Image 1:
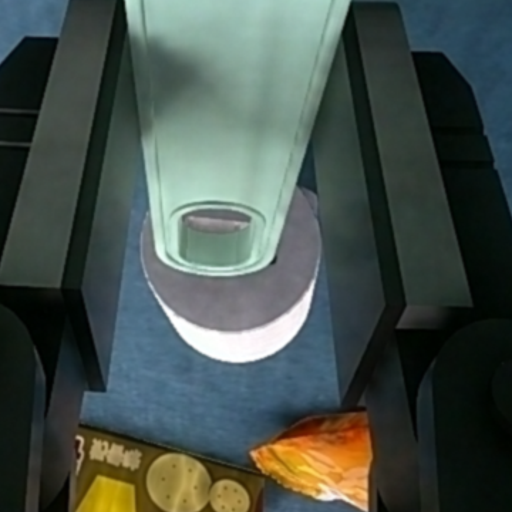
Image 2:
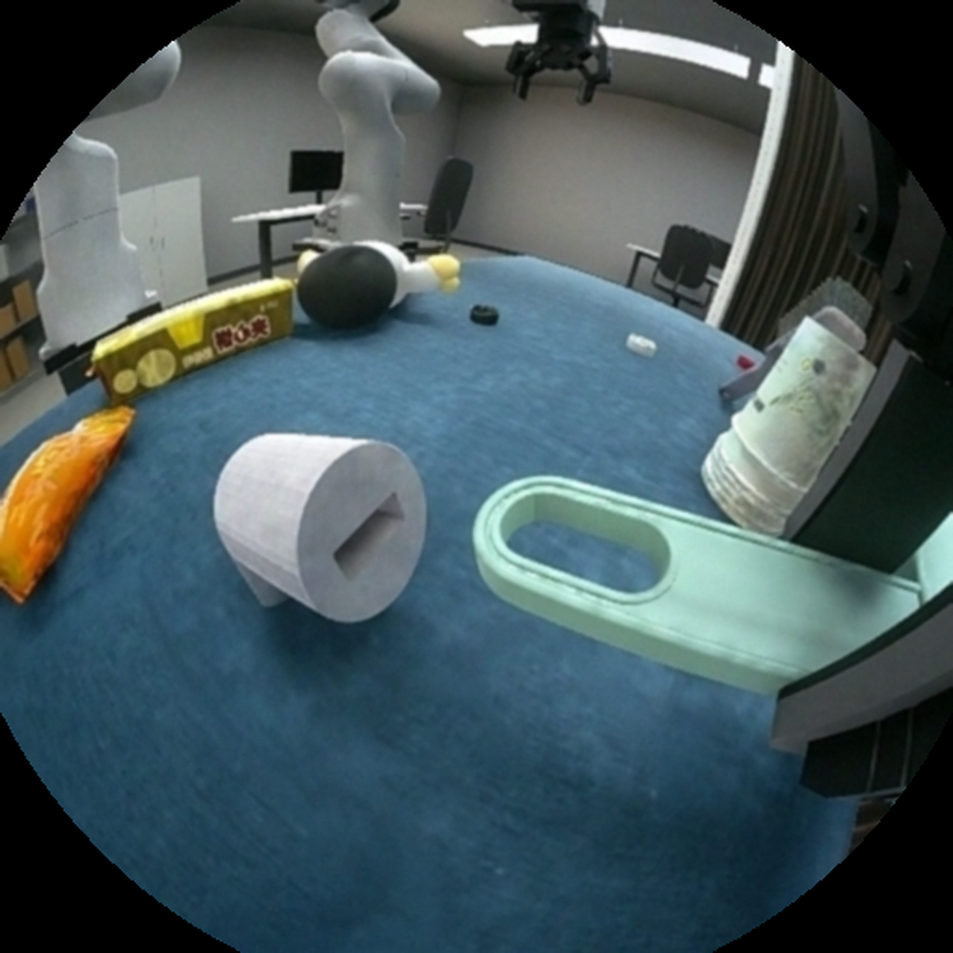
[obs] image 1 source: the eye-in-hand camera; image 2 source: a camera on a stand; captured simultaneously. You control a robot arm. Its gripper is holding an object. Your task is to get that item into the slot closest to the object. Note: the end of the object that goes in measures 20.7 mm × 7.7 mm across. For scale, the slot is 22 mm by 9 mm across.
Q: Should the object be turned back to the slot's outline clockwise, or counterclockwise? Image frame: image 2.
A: clockwise

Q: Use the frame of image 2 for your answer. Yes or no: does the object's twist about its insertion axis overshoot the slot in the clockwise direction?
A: No

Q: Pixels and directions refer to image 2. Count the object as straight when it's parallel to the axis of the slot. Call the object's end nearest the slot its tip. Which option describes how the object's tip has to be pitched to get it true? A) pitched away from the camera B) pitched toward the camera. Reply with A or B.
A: A

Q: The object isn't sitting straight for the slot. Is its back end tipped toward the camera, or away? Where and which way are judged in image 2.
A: Away

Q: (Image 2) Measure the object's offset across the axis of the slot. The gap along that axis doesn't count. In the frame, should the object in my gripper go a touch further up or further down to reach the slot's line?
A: down

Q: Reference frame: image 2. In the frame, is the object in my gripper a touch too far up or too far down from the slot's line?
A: up

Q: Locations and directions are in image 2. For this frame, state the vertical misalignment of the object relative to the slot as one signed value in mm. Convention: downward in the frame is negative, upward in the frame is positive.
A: +8.1 mm

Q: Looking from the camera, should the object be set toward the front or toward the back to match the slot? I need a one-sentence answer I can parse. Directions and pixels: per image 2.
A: It should be set toward the back.

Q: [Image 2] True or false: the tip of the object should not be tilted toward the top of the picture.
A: True

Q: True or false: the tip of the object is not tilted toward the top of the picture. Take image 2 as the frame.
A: False
